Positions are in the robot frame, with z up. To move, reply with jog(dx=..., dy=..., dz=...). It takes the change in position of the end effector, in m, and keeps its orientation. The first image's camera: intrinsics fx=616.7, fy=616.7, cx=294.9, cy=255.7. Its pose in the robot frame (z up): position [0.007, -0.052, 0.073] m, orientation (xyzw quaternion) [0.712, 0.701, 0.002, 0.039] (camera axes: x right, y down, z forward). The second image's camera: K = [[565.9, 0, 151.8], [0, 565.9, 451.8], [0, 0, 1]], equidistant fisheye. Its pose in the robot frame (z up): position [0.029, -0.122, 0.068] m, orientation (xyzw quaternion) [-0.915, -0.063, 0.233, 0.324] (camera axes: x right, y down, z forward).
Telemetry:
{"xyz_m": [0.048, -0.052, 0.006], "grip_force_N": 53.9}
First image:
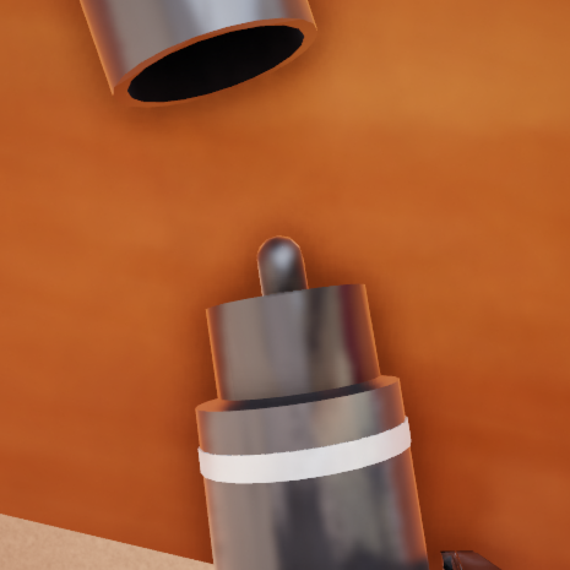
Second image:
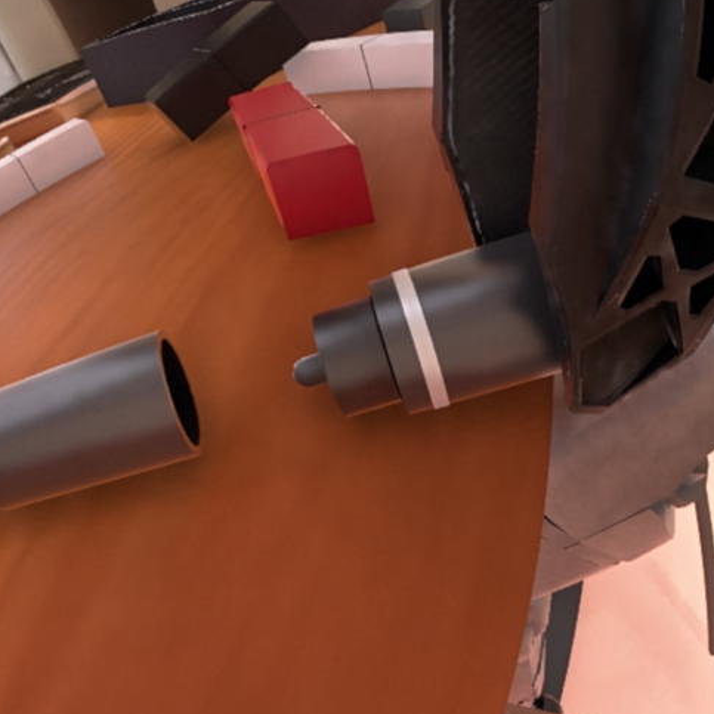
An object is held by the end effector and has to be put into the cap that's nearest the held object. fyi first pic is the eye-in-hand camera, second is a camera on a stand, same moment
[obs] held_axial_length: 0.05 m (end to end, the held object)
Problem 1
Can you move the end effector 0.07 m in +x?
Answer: jog(dx=0.070, dy=0.000, dz=0.000)
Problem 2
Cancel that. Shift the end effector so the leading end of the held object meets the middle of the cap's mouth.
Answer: jog(dx=-0.017, dy=-0.005, dz=0.004)
